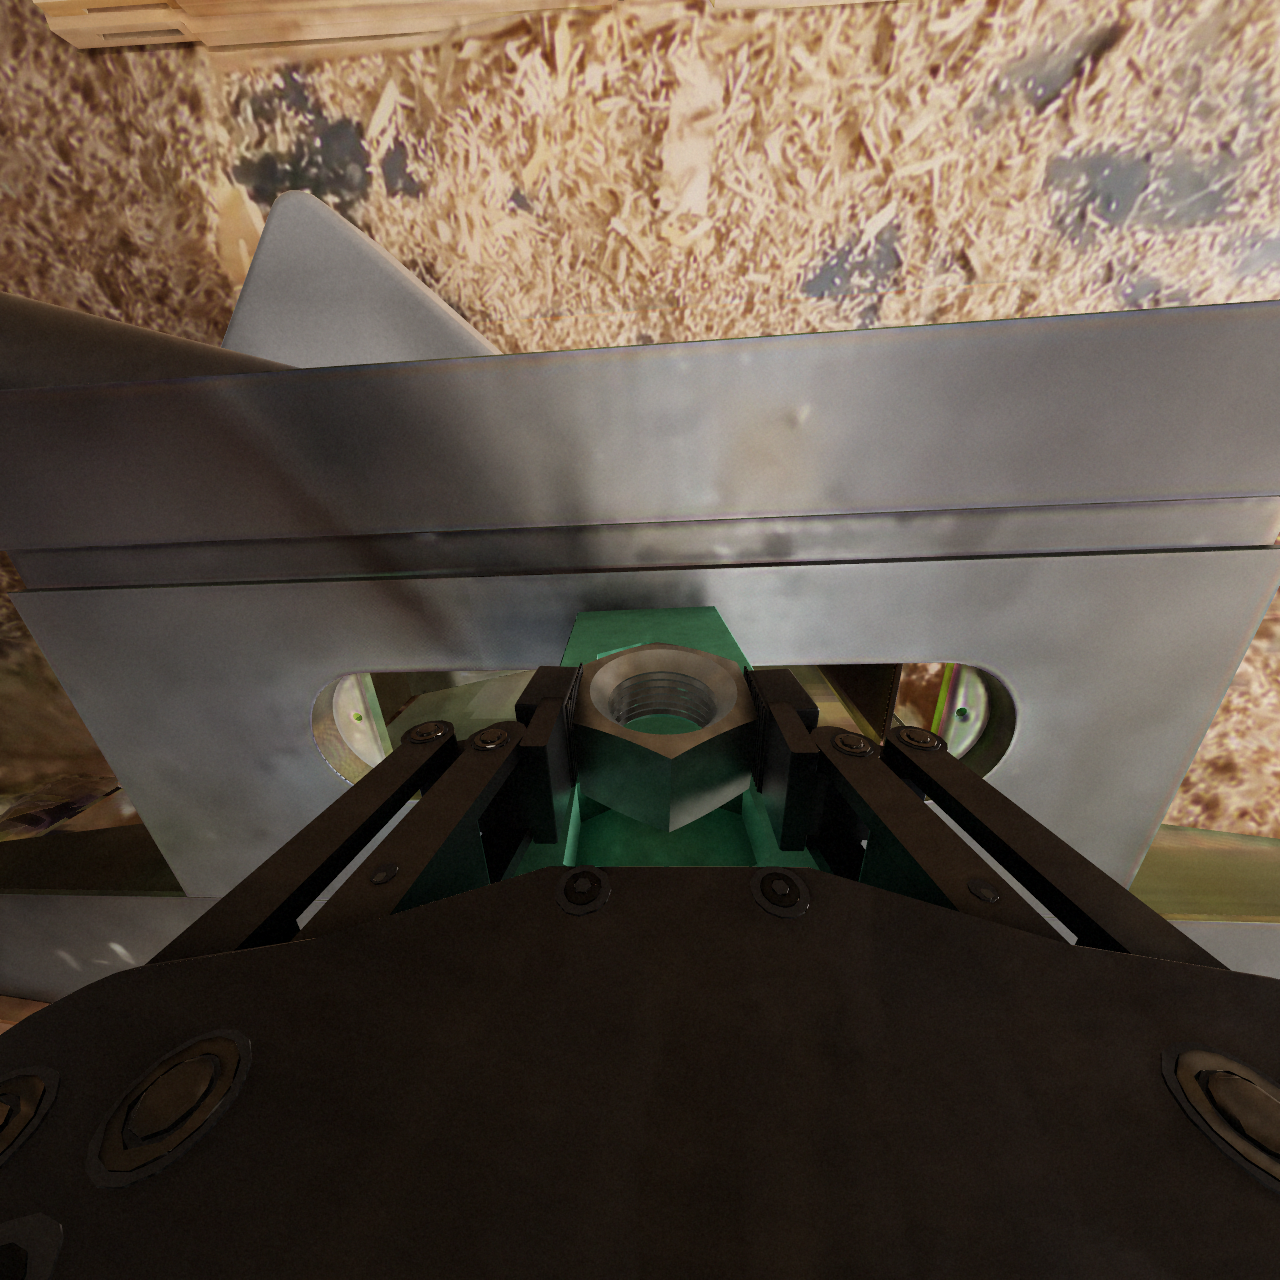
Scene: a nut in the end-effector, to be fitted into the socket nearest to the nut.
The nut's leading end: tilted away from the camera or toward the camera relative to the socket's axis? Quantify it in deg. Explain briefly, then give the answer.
If it were straight, the nut would be seen about 53° from end-on
It's seen about 46° from end-on
Its back end leans 53 - 46 = 7° toward the camera, so its leading end points away from the camera
Final answer: 7 degrees away

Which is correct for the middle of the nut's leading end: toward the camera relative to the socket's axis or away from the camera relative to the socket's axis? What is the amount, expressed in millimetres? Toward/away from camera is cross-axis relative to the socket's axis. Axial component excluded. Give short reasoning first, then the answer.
Leading end at x=661, y=758, socket at x=663, y=814
Gap along the axis ≈ 7.2 mm
Pushed straight in, it lands at x=662, y=785
Its miss has a component of 29.2 px away from the camera
Scale that way ≈ 3.34 px/mm
Offset = 29.2 / 3.34 = 8.7 mm
Final answer: 8.7 mm away

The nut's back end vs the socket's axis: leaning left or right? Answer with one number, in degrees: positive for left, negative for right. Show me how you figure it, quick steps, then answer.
Leading end at x=661, y=758
10 mm back along its center line: x=662, y=722
If it were straight, that would be at x=660, y=718
The difference has a component of 1.5 px right
At about 4.87 px/mm, that's 1.5 / 4.87 = 0.3 mm
Its back end leans asin(0.3 / 10) = 2° that way, so its leading end points left
Final answer: -2

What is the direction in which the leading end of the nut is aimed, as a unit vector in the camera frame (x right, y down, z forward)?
[0.01, 0.88, 0.48]
